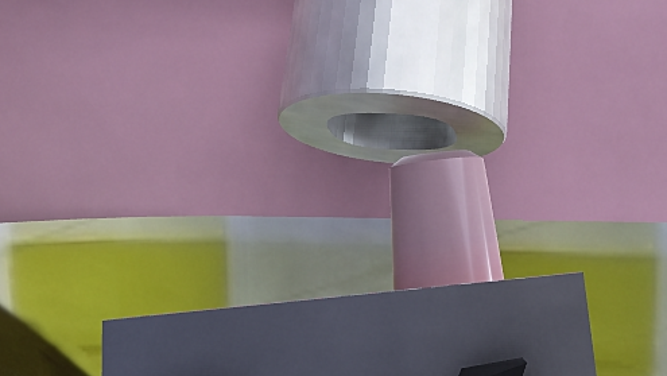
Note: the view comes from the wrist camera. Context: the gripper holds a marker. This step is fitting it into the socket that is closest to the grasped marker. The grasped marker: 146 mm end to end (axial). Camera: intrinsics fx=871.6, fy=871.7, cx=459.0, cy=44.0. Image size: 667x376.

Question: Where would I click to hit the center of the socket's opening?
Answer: (392, 132)
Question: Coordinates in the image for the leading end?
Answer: (435, 155)
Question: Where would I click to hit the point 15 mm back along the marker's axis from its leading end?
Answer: (445, 246)
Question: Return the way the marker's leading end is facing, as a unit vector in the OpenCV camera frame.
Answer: [-0.11, -0.96, 0.24]
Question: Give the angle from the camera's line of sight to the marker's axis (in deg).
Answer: 83°
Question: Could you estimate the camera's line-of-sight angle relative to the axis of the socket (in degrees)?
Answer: 72°
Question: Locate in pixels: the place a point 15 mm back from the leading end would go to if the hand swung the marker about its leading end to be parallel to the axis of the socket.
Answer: (429, 244)
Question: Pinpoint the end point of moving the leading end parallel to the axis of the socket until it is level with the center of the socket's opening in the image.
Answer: (437, 130)
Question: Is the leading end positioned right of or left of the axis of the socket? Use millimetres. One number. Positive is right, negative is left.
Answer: 7.8
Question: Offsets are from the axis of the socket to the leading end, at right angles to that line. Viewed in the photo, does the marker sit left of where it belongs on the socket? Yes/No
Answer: No
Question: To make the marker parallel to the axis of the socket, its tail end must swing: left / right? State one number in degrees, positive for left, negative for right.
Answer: 10
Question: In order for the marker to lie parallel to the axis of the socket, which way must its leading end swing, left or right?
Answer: Right
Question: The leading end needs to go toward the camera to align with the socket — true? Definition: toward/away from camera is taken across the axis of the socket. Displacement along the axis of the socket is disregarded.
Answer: No
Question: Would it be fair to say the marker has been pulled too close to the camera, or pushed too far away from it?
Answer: pulled
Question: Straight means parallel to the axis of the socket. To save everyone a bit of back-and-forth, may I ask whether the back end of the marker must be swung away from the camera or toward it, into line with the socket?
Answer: Toward
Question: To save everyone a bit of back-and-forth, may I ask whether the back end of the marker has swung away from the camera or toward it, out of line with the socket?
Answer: Away
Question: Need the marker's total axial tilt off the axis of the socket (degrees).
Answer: 14°
